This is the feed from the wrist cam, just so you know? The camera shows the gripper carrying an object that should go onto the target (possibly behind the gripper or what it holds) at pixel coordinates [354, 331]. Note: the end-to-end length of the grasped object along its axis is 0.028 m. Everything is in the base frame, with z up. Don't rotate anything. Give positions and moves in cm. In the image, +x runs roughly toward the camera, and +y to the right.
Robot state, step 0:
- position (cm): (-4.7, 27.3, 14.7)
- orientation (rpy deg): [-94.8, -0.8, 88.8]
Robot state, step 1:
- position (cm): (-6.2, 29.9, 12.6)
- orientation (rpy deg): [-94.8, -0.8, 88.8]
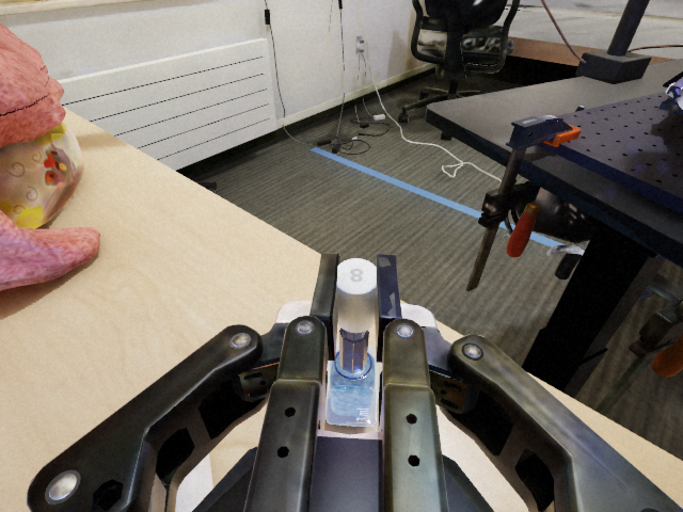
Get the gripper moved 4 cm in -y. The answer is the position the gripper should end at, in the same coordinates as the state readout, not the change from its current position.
(-6.2, 25.9, 12.6)
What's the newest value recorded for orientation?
[-94.8, -0.8, 88.8]
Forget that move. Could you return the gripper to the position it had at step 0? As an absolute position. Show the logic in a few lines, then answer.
Now at (-6.2, 29.9, 12.6)
Move by (1.5, -2.6, 2.1)
x: -6.2 + 1.5 = -4.7
y: 29.9 - 2.6 = 27.3
z: 12.6 + 2.1 = 14.7
Answer: (-4.7, 27.3, 14.7)
